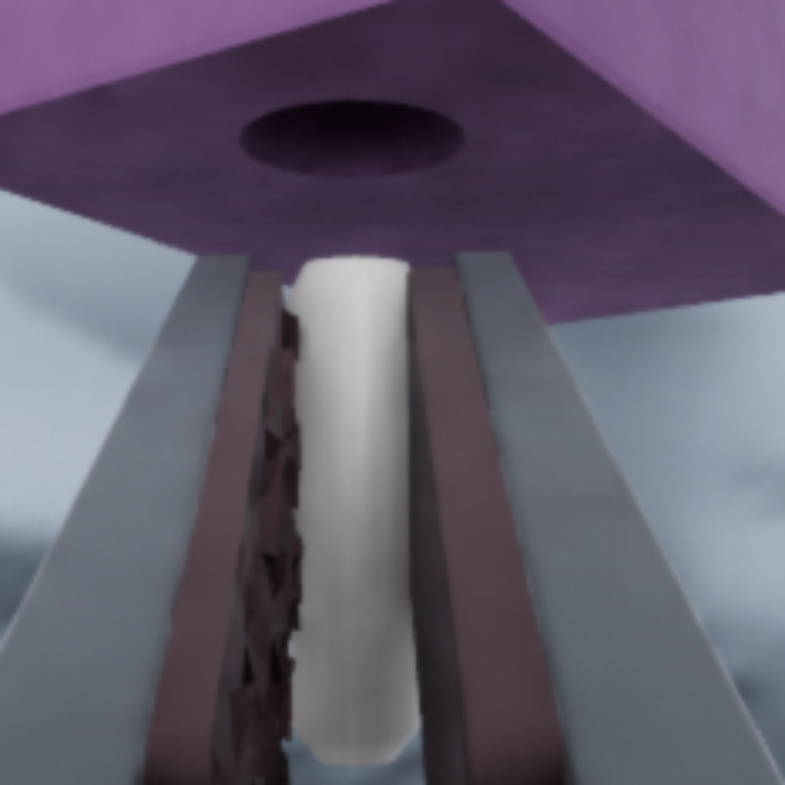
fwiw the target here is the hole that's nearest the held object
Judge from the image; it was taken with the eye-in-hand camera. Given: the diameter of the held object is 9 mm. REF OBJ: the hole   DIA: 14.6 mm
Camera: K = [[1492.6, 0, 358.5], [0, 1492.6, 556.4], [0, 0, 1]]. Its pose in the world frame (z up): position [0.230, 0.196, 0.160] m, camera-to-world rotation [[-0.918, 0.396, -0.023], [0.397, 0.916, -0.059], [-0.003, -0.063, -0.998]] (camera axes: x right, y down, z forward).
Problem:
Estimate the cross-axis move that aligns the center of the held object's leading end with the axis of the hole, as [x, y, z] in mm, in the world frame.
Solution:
[0.2, -0.1, 0.0]
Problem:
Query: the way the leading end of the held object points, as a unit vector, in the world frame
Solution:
[-0.40, -0.91, 0.11]
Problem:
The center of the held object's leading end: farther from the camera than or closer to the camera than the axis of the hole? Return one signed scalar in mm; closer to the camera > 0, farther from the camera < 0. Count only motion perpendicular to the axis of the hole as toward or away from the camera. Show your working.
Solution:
Leading end at (356, 257), hole at (352, 141)
Gap along the axis ≈ 7.6 mm
Pushed straight in, it lands at (355, 141)
Its miss has a component of 0.0 px closer to the camera
Scale that way ≈ 5.24 px/mm
Offset = 0.0 / 5.24 = 0.0 mm
Answer: 0.0
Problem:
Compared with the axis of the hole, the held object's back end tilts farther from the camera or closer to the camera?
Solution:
Farther
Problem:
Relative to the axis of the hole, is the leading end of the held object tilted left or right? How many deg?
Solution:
0°
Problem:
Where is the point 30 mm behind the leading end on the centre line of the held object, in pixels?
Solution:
(355, 717)
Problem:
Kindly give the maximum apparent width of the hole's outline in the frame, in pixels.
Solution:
229 px
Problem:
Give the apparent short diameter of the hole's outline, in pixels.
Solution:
78 px
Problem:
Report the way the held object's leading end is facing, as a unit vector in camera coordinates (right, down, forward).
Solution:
[0.00, -1.00, -0.05]
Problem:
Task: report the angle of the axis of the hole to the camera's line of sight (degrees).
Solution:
71°
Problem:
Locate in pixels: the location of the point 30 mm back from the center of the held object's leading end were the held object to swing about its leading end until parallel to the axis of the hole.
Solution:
(358, 722)
